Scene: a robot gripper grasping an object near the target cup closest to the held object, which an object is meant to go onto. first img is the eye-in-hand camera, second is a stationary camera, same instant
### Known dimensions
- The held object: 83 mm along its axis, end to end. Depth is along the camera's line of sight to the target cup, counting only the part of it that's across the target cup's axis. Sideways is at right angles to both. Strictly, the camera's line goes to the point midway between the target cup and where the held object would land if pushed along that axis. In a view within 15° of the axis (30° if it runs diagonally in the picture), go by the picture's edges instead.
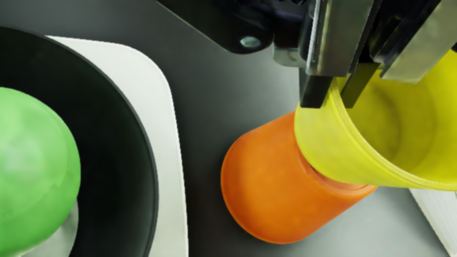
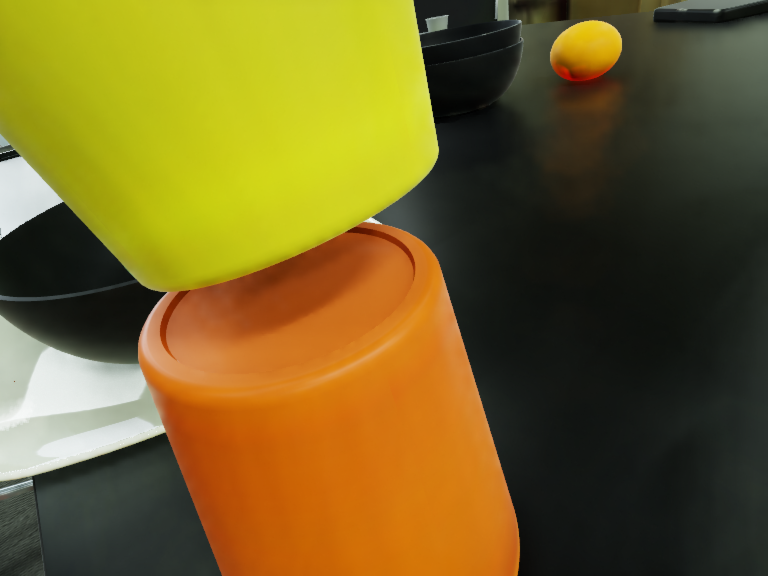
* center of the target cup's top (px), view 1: (343, 145)
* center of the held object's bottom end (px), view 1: (347, 128)
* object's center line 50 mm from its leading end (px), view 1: (395, 99)
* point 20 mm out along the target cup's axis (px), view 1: (365, 132)
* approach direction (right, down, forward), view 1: [-0.32, 0.34, 0.89]
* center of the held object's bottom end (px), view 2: (294, 212)
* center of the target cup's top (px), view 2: (289, 283)
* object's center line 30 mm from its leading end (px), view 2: (208, 33)
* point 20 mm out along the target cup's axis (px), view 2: (253, 178)
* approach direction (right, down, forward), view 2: [0.17, 0.83, 0.53]
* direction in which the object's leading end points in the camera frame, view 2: [0.36, 0.84, 0.41]
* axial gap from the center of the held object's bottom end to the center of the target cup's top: 11.1 mm
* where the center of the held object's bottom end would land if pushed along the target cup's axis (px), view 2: (310, 265)
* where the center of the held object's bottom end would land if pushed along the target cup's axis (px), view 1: (336, 135)
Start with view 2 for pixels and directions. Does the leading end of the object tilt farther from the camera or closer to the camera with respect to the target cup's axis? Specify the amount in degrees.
closer, 9 deg
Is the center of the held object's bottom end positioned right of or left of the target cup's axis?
right
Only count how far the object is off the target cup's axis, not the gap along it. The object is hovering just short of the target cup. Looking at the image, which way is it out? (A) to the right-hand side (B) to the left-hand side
A
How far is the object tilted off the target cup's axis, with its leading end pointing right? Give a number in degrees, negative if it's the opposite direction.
9
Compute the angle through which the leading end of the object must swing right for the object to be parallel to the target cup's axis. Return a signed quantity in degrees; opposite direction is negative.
-9
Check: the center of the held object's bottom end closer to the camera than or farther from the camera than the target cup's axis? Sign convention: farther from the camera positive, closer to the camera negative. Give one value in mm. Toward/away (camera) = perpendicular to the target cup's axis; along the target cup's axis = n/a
4.4
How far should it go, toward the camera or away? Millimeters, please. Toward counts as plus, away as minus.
+4.4 mm
